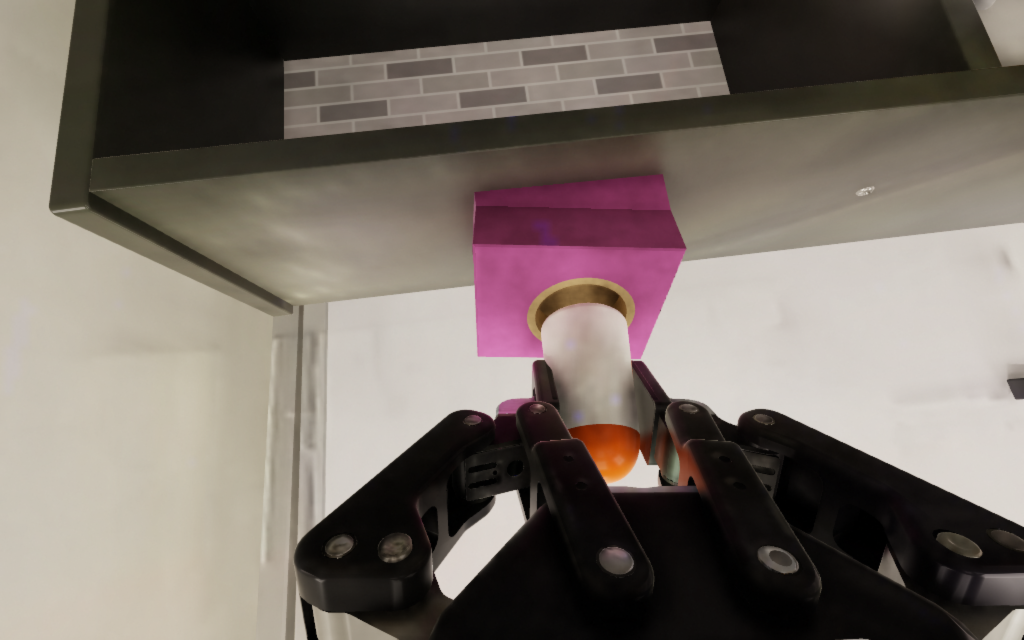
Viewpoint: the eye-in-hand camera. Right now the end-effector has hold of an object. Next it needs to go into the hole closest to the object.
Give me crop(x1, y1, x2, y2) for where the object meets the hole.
crop(470, 180, 790, 500)
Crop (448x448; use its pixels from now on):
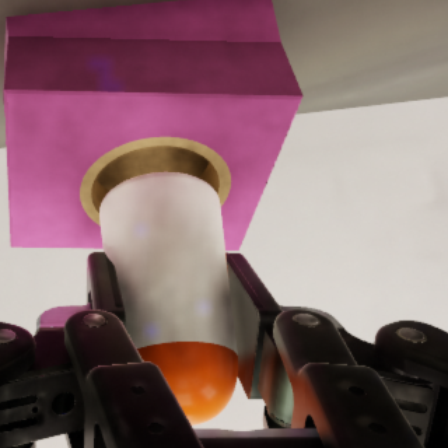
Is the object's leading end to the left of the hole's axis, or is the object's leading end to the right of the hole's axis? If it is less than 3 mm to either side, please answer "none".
none
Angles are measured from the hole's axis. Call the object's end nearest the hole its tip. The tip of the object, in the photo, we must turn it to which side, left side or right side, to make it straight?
left
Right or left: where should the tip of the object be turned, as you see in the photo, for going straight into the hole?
left
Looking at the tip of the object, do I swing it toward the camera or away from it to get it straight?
Away
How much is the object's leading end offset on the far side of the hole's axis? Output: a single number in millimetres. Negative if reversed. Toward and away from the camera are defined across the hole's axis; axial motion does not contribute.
0.3
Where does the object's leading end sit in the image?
[158, 202]
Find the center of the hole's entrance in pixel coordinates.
[154, 191]
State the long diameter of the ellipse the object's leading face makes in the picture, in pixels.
116 px
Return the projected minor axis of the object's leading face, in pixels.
62 px
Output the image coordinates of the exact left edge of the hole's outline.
[92, 200]
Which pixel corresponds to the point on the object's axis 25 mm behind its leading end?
[167, 282]
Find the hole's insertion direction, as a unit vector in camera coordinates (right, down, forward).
[-0.01, -0.75, 0.66]
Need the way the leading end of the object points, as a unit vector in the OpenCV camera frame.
[-0.01, -0.83, 0.55]
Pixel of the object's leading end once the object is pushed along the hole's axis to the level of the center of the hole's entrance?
[156, 192]
